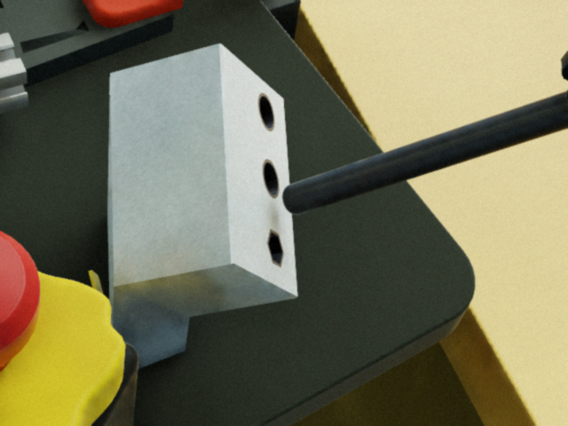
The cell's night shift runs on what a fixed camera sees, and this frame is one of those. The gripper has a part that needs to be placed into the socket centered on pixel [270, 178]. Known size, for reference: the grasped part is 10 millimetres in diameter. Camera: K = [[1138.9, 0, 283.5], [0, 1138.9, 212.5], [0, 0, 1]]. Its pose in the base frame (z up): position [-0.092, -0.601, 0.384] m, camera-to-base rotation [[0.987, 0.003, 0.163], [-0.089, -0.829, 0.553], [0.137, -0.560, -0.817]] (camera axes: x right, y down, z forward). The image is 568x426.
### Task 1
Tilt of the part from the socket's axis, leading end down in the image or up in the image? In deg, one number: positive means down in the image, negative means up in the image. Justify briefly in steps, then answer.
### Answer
Leading end at (287, 201)
50 mm back along its center line: (428, 155)
If it were straight, that would be at (440, 169)
The difference has a component of 16.4 px up in the image
At about 3.38 px/mm, that's 16.4 / 3.38 = 4.9 mm
Its tail end leans asin(4.9 / 50) = 6° that way, so its leading end points down in the image
Answer: 6
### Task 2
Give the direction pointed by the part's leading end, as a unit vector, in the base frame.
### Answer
[-0.73, 0.13, -0.67]
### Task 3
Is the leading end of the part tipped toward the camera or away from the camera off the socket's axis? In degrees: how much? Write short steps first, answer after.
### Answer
If it were straight, the part would be seen about 69° from end-on
It's seen about 61° from end-on
Its tail end leans 69 - 61 = 8° toward the camera, so its leading end points away from the camera
Answer: away, 8°
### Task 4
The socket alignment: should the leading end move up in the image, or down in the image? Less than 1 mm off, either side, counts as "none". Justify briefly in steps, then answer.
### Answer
Leading end at (287, 201), socket at (270, 178)
Gap along the axis ≈ 4.9 mm
Pushed straight in, it lands at (273, 204)
Its miss has a component of 26.0 px down in the image
Scale that way ≈ 3.15 px/mm
Offset = 26.0 / 3.15 = 8.3 mm
Answer: up
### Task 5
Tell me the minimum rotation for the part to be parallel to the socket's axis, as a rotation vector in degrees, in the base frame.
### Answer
[1, 10, 1]
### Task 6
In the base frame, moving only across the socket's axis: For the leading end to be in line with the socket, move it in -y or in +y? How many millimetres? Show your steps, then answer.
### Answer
Move down in the image ≈ -8.3 mm, along [0.21, -0.82, -0.53]
Move away from the camera ≈ 2.7 mm, along [0.50, 0.56, -0.66]
y: -8.3 × -0.82 + 2.7 × 0.56 = 8.3 mm
Answer: +y, 8.3 mm
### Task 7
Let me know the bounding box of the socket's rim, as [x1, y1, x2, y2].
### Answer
[263, 162, 277, 195]
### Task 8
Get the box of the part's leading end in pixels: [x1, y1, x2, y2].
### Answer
[279, 188, 295, 215]
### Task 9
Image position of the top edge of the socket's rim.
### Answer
(267, 162)
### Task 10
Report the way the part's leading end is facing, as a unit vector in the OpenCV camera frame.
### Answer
[-0.83, 0.27, 0.50]
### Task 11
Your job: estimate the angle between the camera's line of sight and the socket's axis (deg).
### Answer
68°
